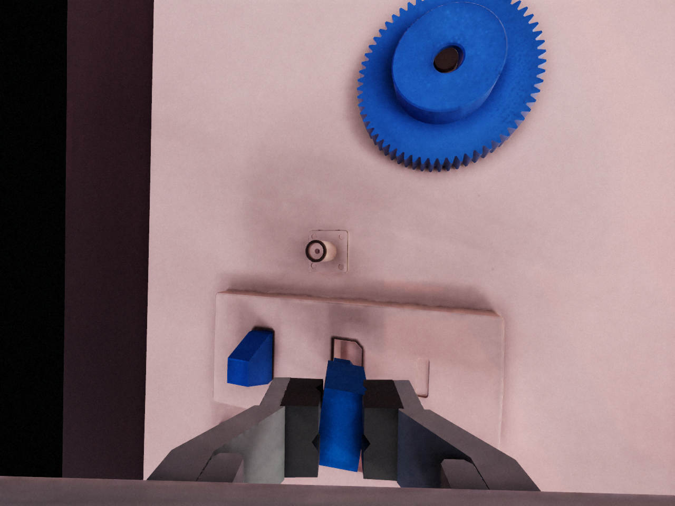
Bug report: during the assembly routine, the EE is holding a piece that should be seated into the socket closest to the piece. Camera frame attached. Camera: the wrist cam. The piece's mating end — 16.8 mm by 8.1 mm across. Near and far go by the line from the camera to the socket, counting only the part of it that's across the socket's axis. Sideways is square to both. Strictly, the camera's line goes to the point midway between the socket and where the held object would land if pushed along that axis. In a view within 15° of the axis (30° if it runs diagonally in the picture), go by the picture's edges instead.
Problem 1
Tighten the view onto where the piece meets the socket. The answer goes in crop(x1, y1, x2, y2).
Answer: crop(260, 300, 390, 430)
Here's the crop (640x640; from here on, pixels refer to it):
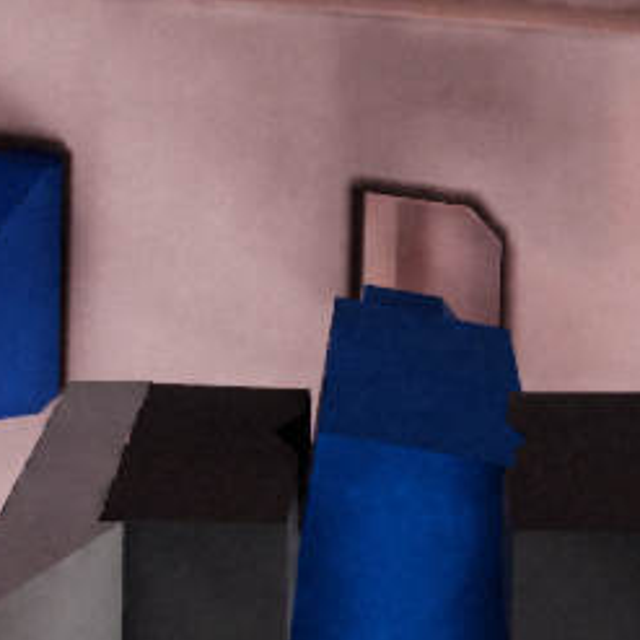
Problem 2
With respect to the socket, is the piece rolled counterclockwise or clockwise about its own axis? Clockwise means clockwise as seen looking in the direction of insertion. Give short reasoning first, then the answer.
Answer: Across its leading end, its midline runs from (344, 394) to (451, 412)
Matched to the socket, that would run from (344, 401) to (452, 405)
So it's rolled about 8° clockwise
Answer: clockwise
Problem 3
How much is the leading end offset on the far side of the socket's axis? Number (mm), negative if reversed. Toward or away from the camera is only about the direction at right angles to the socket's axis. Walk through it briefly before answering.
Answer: Leading end at (398, 403), socket at (427, 325)
Gap along the axis ≈ 9.5 mm
Pushed straight in, it lands at (429, 348)
Its miss has a component of 17.7 px farther from the camera
Scale that way ≈ 11.83 px/mm
Offset = 17.7 / 11.83 = 1.5 mm
Answer: 1.5
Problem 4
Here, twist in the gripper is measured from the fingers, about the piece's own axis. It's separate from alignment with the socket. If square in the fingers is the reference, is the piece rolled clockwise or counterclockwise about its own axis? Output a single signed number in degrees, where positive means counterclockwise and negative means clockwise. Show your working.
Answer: Across its leading end, its midline runs from (344, 394) to (451, 412)
Square in the fingers, that would run from (344, 402) to (452, 404)
So it's rolled about 9° clockwise
Answer: -9
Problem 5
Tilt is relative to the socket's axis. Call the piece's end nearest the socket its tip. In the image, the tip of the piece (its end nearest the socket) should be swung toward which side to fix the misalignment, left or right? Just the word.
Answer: right
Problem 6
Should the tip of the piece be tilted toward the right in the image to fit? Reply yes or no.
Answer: yes
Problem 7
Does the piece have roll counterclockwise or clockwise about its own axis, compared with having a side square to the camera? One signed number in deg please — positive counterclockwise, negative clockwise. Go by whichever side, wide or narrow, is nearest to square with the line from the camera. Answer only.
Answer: -9
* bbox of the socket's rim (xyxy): [357, 196, 500, 453]
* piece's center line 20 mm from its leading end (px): (395, 577)
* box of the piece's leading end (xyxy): [328, 284, 463, 515]
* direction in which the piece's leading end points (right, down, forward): [0.02, -0.03, 1.00]
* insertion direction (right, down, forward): [0.27, -0.01, 0.96]
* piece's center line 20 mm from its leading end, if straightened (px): (309, 560)
